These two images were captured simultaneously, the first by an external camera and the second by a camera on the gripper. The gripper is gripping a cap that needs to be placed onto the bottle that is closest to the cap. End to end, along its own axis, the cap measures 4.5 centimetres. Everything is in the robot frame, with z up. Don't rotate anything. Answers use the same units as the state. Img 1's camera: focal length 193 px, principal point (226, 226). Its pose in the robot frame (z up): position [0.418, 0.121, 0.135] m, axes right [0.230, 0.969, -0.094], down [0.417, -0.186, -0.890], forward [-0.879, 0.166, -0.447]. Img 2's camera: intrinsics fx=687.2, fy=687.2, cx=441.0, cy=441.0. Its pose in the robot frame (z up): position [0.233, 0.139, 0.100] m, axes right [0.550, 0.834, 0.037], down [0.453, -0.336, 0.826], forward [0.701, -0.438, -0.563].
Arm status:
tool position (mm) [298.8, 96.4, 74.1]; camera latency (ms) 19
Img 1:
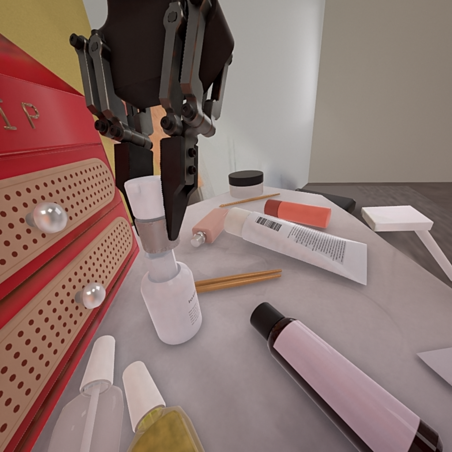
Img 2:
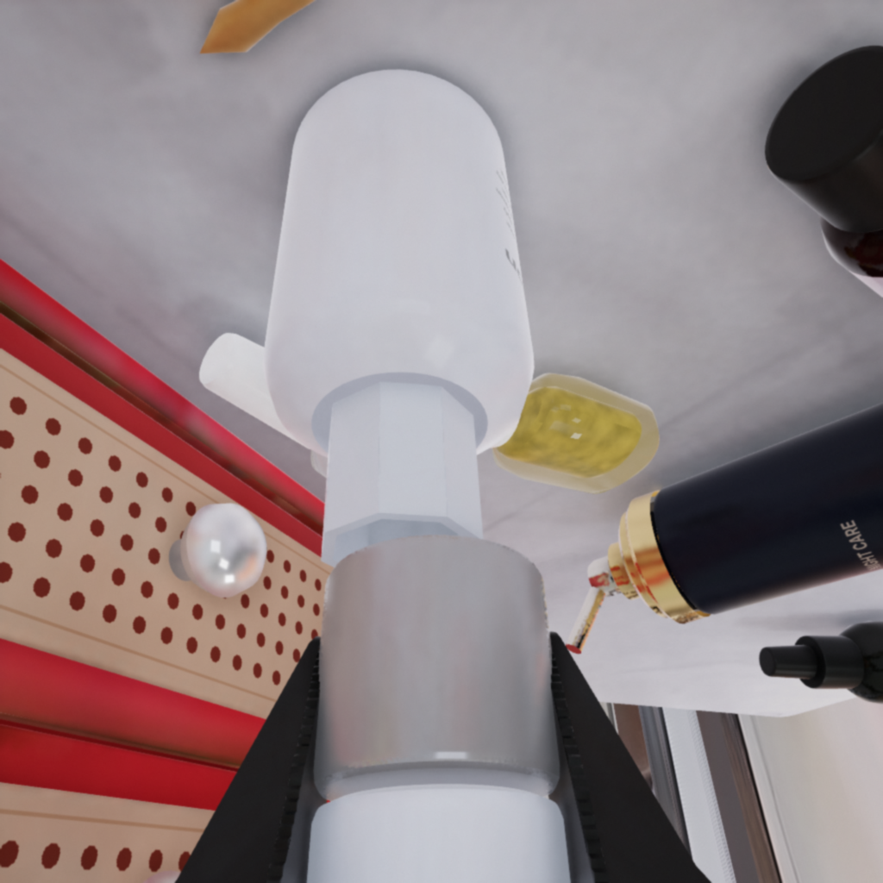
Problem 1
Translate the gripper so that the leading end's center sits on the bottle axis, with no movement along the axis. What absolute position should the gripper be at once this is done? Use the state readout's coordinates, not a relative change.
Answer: [297.9, 92.2, 74.1]
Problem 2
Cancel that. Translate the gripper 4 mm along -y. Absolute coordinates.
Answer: [298.8, 92.4, 74.1]
